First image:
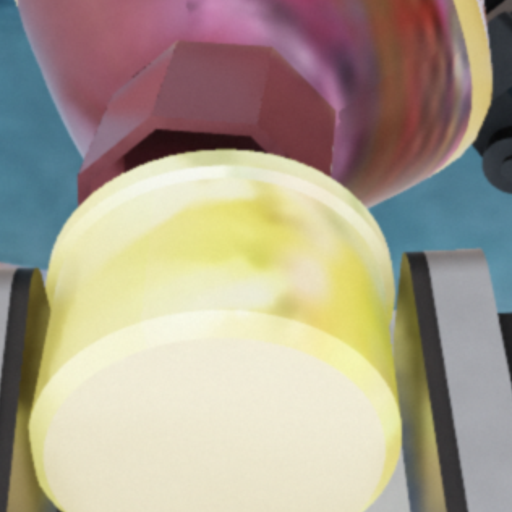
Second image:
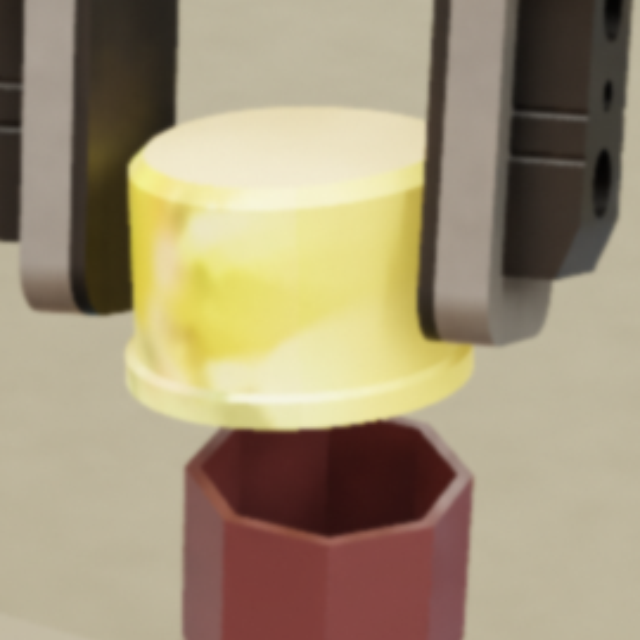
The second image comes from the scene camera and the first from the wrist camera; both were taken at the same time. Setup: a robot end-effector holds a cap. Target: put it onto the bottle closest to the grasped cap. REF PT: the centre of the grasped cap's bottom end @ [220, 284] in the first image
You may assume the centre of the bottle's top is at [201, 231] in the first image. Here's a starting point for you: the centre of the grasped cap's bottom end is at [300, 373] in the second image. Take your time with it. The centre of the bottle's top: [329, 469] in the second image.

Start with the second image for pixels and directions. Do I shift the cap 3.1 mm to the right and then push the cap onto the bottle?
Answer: Not yet. Swing the cap's tail end 4° to the right and 9° toward the viewer, pivoting on its leading end. Then make that move, and slide it straight on.
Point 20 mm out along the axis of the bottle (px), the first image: [172, 345]
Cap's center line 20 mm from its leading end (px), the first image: [221, 436]
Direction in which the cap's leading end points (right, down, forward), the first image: [-0.02, -0.56, 0.83]
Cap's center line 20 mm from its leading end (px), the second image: [291, 172]
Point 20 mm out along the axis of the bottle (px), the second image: [336, 285]
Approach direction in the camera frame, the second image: [-0.04, 0.86, 0.51]
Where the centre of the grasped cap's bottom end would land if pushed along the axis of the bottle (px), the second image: [297, 463]
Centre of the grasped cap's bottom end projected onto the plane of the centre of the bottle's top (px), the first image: [232, 231]

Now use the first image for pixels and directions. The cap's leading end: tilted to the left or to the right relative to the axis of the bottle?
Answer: Left

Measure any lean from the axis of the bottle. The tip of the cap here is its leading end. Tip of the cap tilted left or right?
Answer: Left

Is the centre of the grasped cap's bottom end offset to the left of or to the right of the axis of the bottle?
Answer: Right

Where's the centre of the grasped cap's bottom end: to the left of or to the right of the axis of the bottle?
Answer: Right
